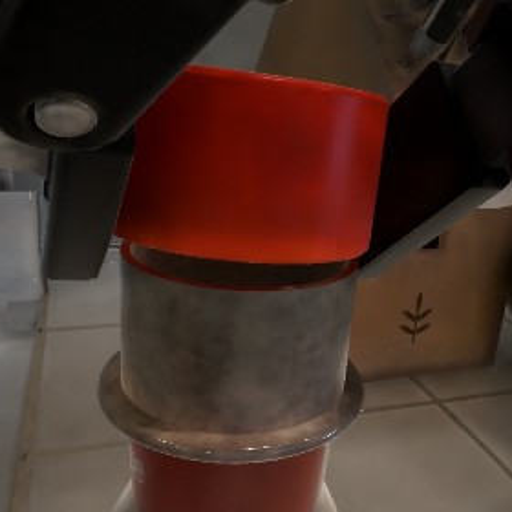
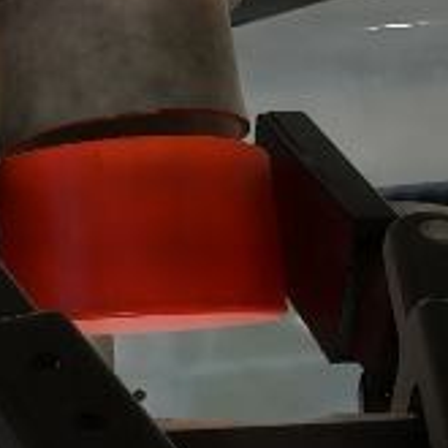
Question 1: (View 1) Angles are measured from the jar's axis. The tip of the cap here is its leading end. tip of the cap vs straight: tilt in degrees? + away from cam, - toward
-4.0°
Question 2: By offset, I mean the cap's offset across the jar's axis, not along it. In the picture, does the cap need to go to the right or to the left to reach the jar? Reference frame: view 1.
It needs to go to the right.
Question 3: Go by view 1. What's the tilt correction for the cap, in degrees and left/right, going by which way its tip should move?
1.9° right
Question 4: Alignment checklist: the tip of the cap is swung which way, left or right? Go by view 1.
left
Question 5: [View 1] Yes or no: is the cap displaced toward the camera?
No
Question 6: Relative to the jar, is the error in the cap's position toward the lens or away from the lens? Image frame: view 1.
Away from the lens
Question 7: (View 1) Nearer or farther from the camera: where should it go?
nearer
